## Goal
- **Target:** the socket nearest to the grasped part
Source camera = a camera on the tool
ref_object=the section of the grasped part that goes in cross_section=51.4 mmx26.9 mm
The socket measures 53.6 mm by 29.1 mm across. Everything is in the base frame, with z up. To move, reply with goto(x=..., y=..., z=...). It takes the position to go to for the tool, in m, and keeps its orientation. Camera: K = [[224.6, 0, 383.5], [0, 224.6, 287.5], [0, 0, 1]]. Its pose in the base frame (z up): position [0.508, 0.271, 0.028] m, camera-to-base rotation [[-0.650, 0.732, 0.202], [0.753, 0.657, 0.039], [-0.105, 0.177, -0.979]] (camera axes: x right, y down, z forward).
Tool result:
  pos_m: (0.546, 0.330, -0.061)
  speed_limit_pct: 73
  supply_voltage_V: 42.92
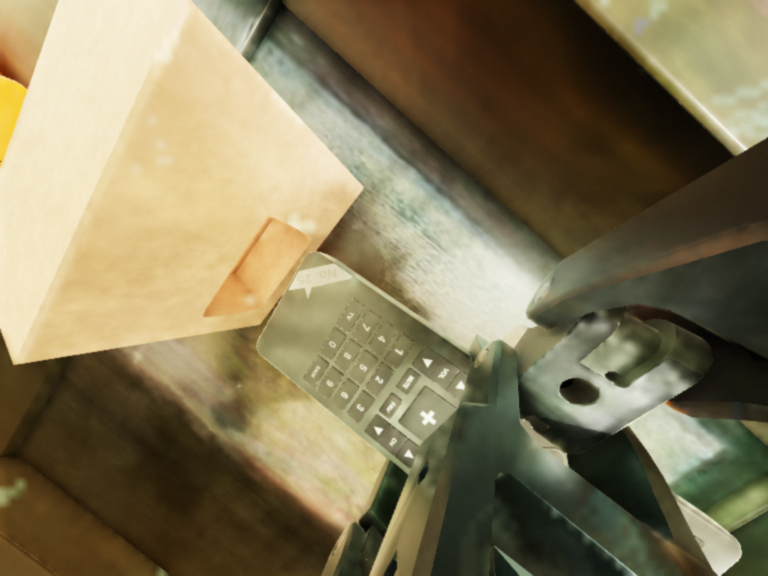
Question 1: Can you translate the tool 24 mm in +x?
goto(x=0.570, y=0.330, z=-0.061)
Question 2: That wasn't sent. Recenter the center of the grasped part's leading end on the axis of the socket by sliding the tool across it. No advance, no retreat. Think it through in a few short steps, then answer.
Now at (0.546, 0.330, -0.061)
Move by (0.001, -0.002, 0.007)
x: 0.546 + 0.001 = 0.547
y: 0.330 - 0.002 = 0.328
z: -0.061 + 0.007 = -0.054
=> goto(x=0.547, y=0.328, z=-0.054)
